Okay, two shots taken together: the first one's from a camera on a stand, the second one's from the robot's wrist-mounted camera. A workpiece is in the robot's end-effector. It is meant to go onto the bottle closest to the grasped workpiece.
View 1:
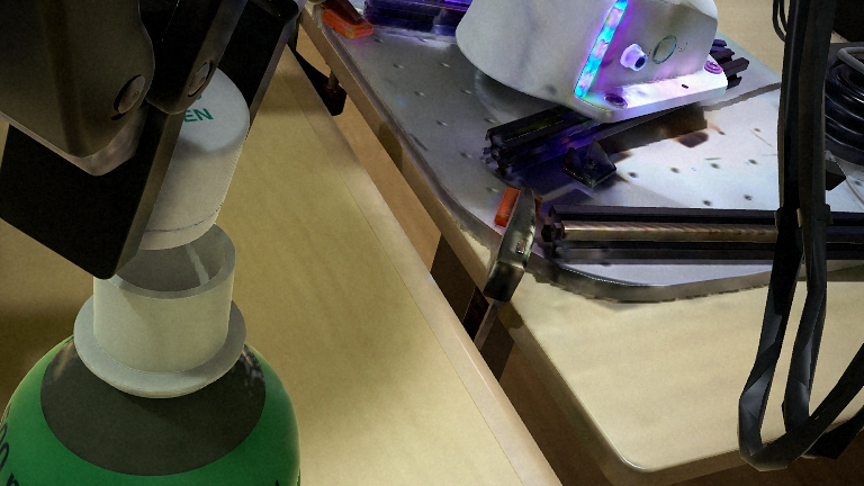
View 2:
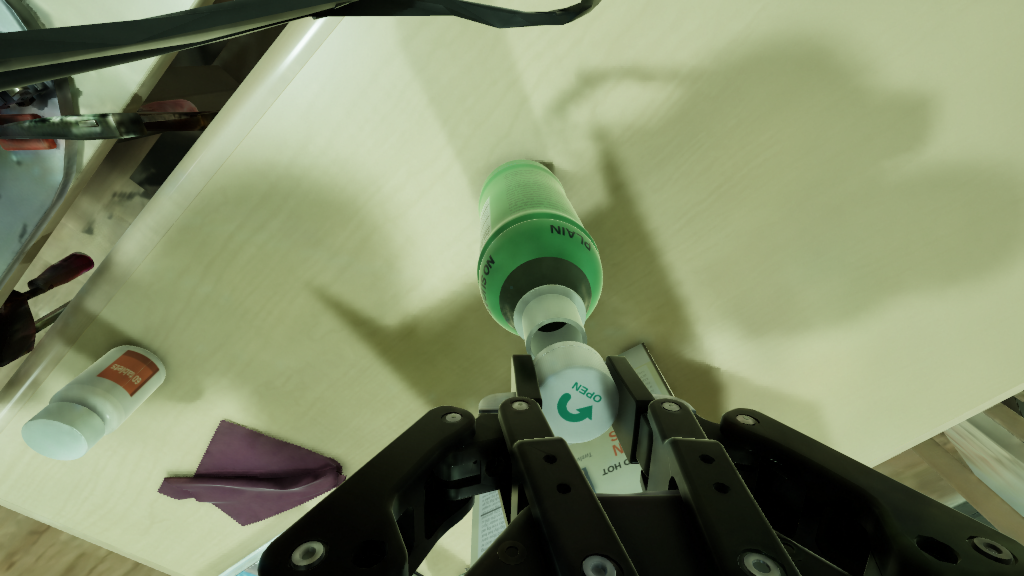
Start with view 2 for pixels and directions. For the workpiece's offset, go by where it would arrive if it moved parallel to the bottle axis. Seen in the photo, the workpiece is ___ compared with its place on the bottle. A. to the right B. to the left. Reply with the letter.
A

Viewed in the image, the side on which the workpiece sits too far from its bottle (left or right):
Right

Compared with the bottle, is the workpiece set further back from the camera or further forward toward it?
Further back

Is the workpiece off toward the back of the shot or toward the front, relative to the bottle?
Toward the back

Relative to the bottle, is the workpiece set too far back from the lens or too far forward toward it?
Too far back from the lens, 6 mm.

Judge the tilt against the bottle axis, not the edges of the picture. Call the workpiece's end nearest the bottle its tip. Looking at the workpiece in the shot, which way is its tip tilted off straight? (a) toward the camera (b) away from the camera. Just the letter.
b

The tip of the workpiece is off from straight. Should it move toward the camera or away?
toward
